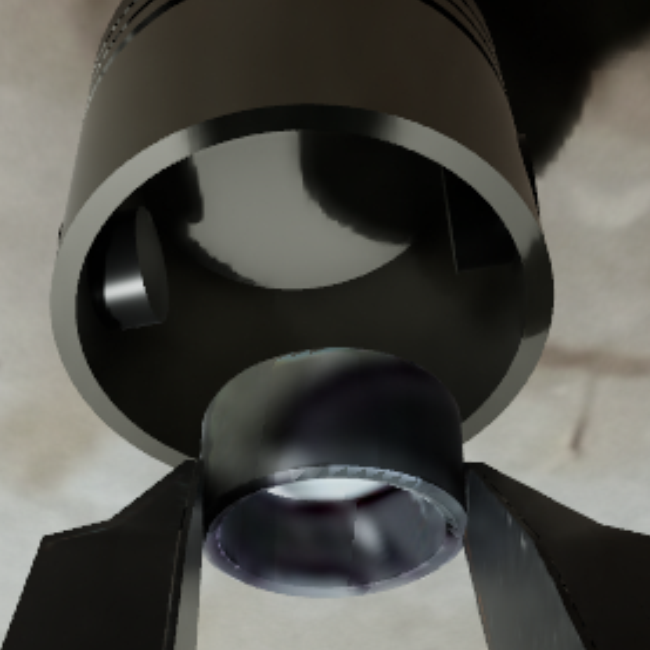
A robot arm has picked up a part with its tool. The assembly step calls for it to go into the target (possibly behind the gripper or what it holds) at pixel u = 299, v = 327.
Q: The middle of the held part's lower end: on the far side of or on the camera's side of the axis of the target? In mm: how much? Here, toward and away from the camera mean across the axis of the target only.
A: 2.7 mm to the far side
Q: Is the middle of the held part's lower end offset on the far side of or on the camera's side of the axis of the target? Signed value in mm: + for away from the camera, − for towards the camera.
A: 2.7
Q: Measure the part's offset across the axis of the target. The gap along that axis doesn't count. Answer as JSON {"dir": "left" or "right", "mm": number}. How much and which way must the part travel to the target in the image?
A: {"dir": "left", "mm": 3.2}
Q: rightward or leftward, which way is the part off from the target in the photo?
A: rightward
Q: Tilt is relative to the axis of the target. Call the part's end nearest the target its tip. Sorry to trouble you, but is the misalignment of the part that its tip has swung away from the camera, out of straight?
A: No
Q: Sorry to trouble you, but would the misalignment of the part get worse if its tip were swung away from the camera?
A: No
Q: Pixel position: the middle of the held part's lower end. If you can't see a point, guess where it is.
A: (330, 422)
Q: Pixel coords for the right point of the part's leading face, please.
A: (460, 418)
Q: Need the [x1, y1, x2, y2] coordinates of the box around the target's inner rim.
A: [76, 129, 526, 478]
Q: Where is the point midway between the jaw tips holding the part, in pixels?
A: (331, 484)
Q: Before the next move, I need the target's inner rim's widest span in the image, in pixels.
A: 452
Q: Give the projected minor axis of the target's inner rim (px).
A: 347
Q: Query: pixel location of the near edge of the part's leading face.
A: (328, 344)
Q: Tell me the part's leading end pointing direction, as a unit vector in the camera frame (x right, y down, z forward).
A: [0.01, -0.84, 0.54]
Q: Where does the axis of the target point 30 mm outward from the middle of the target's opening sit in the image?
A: (304, 512)
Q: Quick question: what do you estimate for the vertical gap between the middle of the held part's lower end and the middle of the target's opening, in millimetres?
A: 14.1
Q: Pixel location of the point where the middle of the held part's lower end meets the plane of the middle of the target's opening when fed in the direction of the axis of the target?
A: (326, 342)
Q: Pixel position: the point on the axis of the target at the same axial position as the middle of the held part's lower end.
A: (301, 407)
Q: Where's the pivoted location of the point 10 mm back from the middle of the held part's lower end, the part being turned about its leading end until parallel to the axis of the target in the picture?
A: (333, 486)
